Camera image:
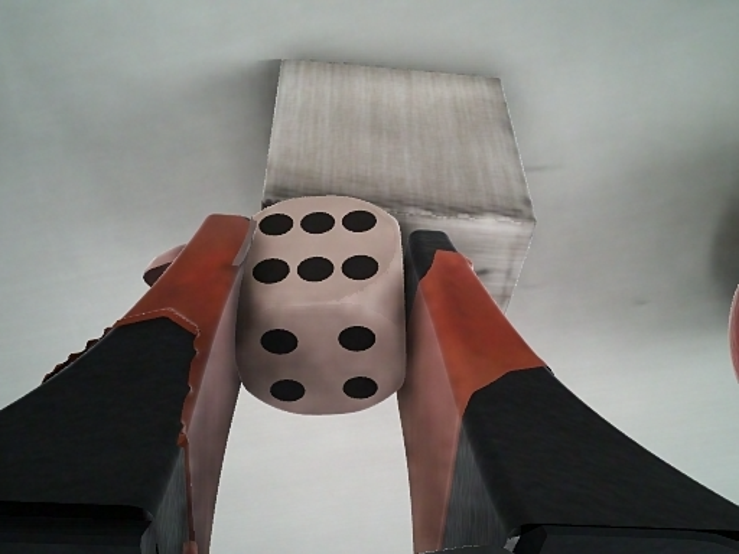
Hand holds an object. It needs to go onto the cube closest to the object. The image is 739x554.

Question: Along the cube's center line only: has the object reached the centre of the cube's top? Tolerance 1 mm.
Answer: Yes
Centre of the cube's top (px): (385, 307)
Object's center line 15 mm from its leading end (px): (322, 313)
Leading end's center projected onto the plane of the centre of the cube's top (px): (325, 250)
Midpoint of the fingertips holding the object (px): (325, 278)
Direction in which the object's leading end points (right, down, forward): [-0.02, -0.68, 0.73]
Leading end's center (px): (325, 253)
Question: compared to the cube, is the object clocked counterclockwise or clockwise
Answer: counterclockwise
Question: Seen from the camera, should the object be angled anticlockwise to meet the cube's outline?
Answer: No
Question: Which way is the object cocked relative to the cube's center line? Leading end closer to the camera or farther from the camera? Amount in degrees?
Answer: 2° farther
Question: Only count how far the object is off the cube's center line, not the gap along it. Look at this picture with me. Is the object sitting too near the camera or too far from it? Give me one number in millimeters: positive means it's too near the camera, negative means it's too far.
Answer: +15.1 mm
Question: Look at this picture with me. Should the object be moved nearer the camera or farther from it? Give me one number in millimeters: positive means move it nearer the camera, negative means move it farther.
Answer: -15.1 mm
